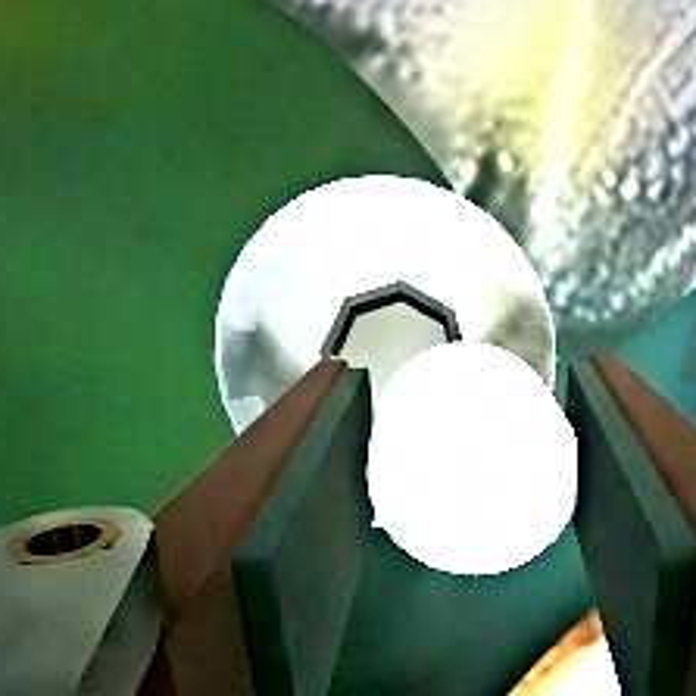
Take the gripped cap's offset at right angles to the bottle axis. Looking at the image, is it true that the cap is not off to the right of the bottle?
No
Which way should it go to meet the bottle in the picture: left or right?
Left
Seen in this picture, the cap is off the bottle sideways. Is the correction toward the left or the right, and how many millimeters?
Toward the left, 10.5 mm
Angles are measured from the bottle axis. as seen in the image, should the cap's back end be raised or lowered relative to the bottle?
it should be raised.
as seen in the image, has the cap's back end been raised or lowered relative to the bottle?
it's been lowered.
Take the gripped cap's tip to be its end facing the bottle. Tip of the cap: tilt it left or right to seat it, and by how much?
Left by 4°
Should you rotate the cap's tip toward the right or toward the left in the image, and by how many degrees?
Toward the left, 4°
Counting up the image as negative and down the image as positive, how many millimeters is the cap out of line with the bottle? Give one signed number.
+11.6 mm
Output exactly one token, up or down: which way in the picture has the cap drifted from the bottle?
down
